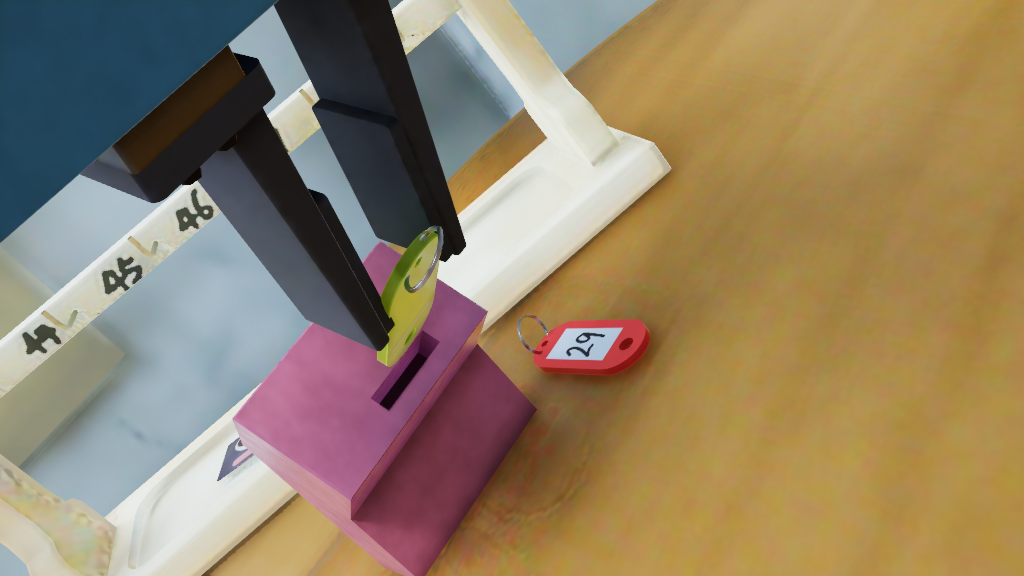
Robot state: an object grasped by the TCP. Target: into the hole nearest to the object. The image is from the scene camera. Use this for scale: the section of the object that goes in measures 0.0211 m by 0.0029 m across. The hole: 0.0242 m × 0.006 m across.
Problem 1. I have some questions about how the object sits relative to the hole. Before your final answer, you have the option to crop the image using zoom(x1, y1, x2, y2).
zoom(190, 200, 490, 500)
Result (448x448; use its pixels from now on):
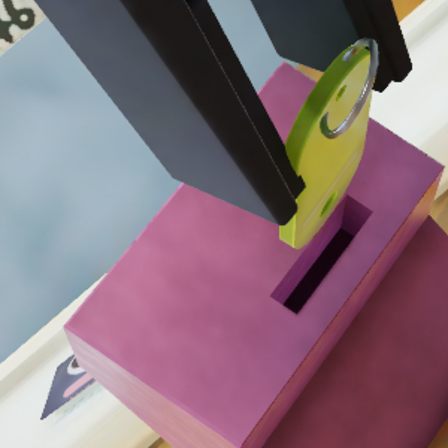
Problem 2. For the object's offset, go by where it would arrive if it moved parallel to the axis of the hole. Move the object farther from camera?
No
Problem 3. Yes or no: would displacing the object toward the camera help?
Yes
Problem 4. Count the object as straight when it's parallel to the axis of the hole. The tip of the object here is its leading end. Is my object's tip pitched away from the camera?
No.
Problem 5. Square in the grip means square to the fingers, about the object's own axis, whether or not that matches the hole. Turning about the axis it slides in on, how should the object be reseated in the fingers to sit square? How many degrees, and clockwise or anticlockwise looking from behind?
3 degrees clockwise
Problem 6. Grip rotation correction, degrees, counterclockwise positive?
-3°
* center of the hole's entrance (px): [322, 253]
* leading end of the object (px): [320, 215]
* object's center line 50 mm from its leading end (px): [333, 74]
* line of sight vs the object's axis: 23 degrees
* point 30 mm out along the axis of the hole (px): [332, 191]
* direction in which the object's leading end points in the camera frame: [-0.14, 0.45, 0.88]
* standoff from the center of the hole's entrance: 15.1 mm
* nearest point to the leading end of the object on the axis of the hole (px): [327, 223]
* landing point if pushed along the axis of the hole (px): [315, 244]
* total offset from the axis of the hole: 2.0 mm
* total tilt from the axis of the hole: 2 degrees
